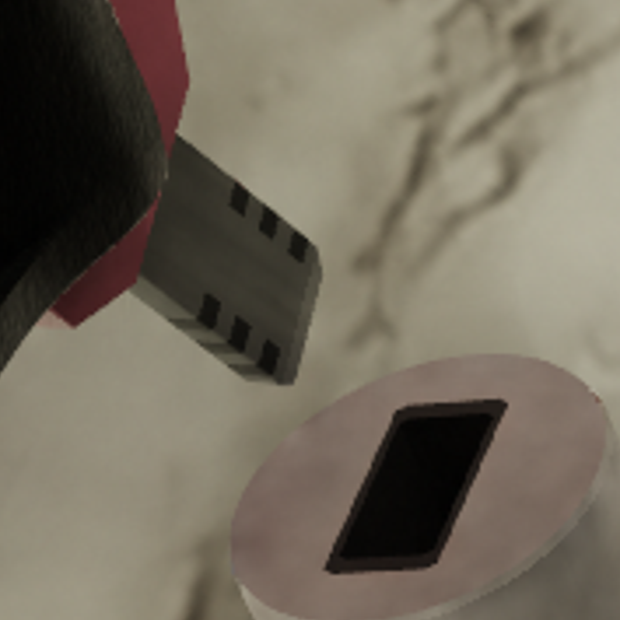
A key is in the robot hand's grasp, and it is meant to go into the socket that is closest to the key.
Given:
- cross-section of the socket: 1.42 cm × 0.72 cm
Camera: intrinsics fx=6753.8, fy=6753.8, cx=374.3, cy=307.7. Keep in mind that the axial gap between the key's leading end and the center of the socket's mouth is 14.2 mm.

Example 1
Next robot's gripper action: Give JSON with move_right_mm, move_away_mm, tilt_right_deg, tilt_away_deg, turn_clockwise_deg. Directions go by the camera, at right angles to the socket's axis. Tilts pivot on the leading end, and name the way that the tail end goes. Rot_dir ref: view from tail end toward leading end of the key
{"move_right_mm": 2.5, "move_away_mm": -1.7, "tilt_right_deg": 16, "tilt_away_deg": 22, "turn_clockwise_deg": -8}
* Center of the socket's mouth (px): (416, 485)
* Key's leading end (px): (302, 329)
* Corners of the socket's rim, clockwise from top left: (401, 419), (494, 412), (431, 554), (336, 559)
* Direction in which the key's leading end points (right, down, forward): [0.47, 0.38, 0.80]
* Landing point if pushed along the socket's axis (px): (376, 487)
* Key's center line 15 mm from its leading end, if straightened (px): (221, 156)
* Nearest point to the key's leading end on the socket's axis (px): (342, 326)
